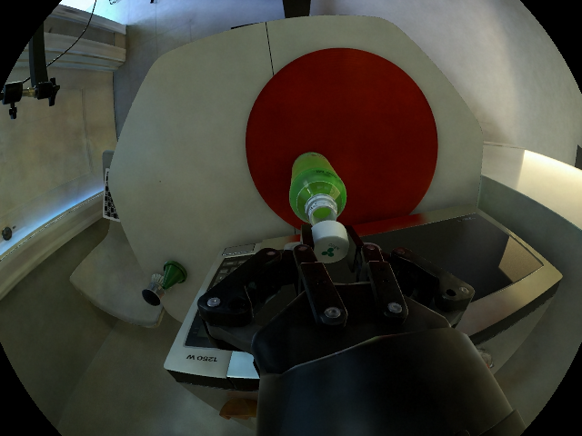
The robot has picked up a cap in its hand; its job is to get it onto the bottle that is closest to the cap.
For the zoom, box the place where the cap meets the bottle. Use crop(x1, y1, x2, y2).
crop(260, 180, 360, 280)
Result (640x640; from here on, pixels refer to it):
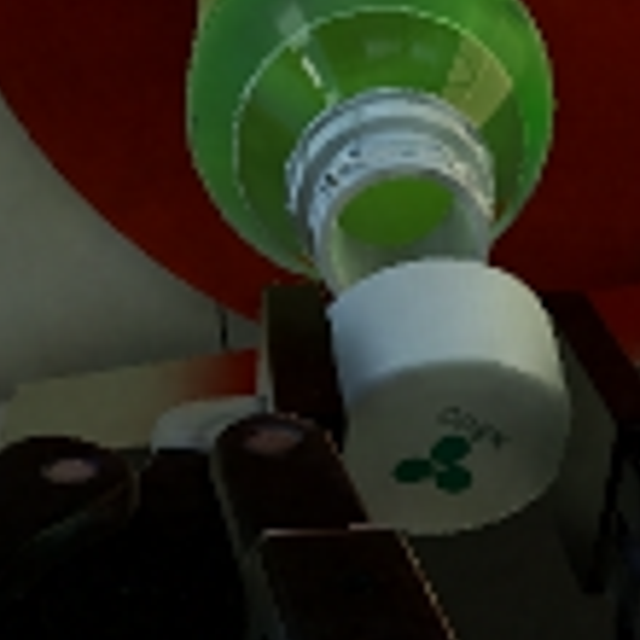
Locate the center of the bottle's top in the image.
[403, 246]
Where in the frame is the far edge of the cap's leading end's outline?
[449, 431]
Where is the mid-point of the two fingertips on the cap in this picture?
[420, 360]
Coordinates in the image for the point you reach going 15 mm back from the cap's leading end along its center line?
[444, 439]
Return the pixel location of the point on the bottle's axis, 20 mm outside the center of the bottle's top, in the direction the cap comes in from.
[418, 311]
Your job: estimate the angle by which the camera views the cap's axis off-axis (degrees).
44°
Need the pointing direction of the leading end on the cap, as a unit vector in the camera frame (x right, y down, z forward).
[0.01, -0.62, 0.78]
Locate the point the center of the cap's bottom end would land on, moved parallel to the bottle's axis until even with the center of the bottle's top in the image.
[405, 245]
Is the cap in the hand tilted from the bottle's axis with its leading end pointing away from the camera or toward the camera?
toward
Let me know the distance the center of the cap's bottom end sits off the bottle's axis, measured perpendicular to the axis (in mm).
0.3 mm
